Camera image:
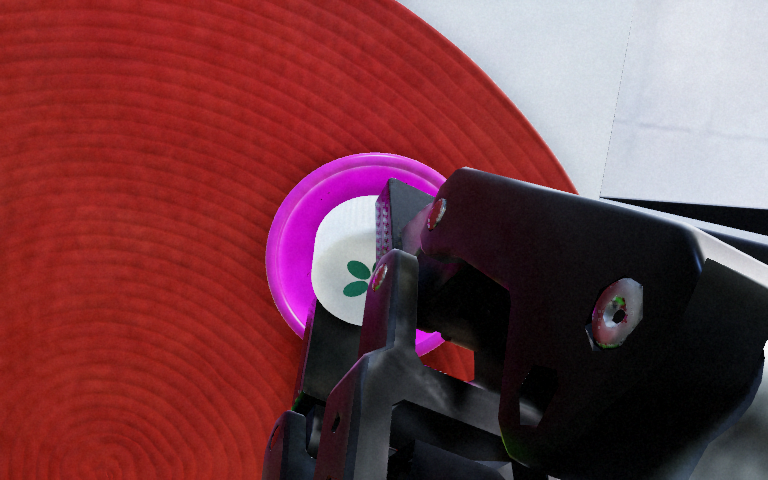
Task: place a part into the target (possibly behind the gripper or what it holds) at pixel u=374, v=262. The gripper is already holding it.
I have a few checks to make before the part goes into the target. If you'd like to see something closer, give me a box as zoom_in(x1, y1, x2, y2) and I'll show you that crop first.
zoom_in(150, 0, 580, 430)
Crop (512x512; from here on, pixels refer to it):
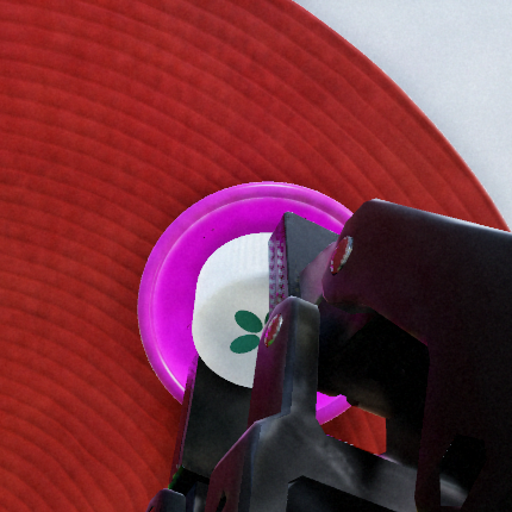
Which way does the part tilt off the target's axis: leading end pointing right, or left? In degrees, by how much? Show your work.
Leading end at (265, 291)
10 mm back along its center line: (265, 317)
If it were straight, that would be at (265, 298)
The difference has a component of 0.6 px right
At about 4.9 px/mm, that's 0.6 / 4.9 = 0.1 mm
Its tail end leans asin(0.1 / 10) = 1° that way, so its leading end points left
=> left, 1°
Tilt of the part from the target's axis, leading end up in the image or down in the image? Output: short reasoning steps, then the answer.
Leading end at (265, 291)
10 mm back along its center line: (265, 317)
If it were straight, that would be at (265, 298)
The difference has a component of 20.0 px down in the image
At about 4.82 px/mm, that's 20.0 / 4.82 = 4.1 mm
Its tail end leans asin(4.1 / 10) = 24° that way, so its leading end points up in the image
=> up
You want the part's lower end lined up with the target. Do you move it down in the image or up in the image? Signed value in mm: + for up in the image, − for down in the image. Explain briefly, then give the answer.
Leading end at (265, 291), target at (267, 313)
Gap along the axis ≈ 8.0 mm
Pushed straight in, it lands at (265, 285)
Its miss has a component of 27.3 px up in the image
Scale that way ≈ 4.33 px/mm
Offset = 27.3 / 4.33 = 6.3 mm
=> -6.3
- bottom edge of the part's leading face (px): (265, 345)
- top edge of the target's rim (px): (267, 194)
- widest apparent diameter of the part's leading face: 137 px
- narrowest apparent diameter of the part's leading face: 114 px
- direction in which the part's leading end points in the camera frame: [-0.02, -0.54, 0.84]
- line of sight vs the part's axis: 33°
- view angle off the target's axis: 10°
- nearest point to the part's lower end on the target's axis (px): (267, 319)
